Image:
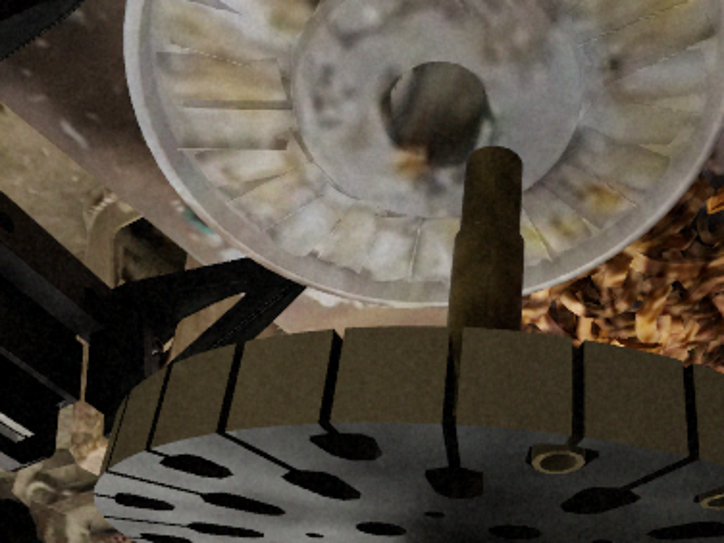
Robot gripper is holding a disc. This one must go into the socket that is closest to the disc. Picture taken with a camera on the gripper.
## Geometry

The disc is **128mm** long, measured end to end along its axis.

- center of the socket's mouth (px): (438, 112)
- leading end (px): (494, 164)
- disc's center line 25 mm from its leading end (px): (488, 254)
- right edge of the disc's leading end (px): (523, 164)
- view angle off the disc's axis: 49.2 degrees
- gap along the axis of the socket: 6.0 mm
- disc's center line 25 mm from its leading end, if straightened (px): (503, 242)
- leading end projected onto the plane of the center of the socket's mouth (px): (492, 148)
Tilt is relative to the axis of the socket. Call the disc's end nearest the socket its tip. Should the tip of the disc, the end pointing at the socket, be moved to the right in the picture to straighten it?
No
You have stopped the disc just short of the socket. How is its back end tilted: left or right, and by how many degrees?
Left, 7.8°
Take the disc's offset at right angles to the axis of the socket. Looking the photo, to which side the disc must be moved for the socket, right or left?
Left
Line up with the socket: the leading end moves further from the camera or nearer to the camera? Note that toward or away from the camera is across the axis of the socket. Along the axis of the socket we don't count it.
nearer
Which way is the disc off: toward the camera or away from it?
Away from the camera, 11.3 mm.
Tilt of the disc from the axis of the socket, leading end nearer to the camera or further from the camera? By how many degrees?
9.1 degrees nearer
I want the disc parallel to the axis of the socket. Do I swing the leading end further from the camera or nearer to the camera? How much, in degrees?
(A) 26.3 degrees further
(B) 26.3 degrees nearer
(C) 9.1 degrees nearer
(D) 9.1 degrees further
D
